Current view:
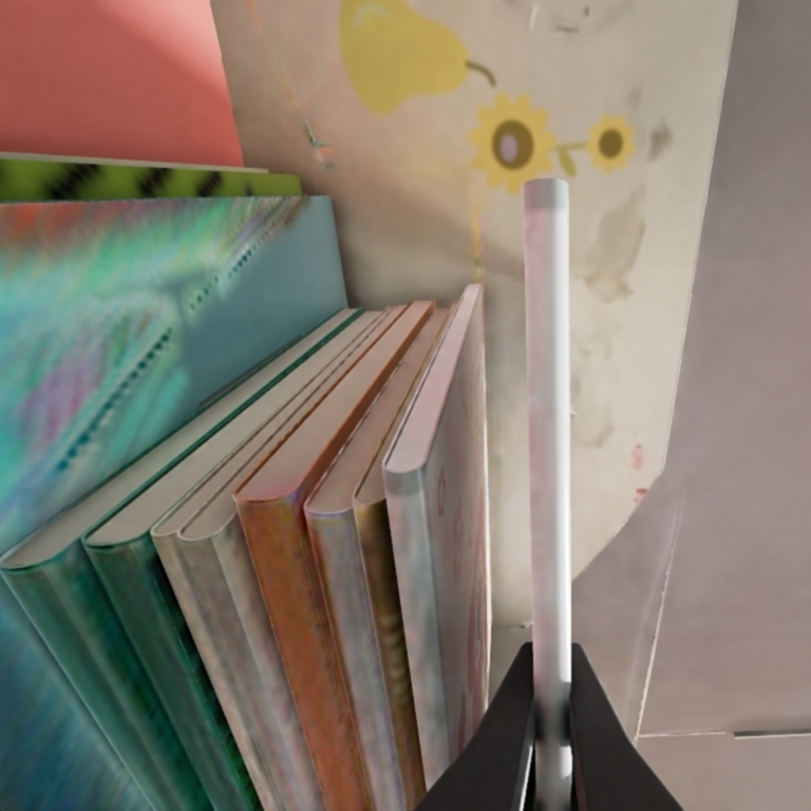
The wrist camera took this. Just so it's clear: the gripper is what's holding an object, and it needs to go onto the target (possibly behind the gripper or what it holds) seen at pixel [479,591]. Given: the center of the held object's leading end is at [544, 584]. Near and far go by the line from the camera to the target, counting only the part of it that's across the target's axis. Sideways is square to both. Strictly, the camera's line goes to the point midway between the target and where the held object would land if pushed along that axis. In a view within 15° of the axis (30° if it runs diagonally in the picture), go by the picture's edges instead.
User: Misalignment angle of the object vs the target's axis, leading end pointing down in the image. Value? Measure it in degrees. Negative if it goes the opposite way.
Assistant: -1

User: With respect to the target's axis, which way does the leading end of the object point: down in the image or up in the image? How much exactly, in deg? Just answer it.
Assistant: 1° up

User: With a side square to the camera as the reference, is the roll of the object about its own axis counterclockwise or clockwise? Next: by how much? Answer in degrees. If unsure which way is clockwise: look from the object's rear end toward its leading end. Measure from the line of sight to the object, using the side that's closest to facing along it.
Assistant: 31° counterclockwise

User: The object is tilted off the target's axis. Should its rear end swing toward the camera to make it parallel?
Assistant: No

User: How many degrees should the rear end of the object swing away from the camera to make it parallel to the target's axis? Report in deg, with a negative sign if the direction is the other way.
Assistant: +5

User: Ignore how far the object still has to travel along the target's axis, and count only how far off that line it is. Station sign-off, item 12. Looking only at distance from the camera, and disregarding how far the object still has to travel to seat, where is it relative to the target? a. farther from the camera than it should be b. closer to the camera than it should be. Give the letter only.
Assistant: b

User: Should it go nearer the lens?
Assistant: No

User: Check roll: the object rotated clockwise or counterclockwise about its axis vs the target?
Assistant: Clockwise

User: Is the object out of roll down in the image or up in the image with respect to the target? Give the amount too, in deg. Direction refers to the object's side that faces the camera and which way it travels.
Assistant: 15° up
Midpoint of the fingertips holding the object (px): [552, 666]
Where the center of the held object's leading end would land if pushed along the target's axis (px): [474, 586]
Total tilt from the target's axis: 5°
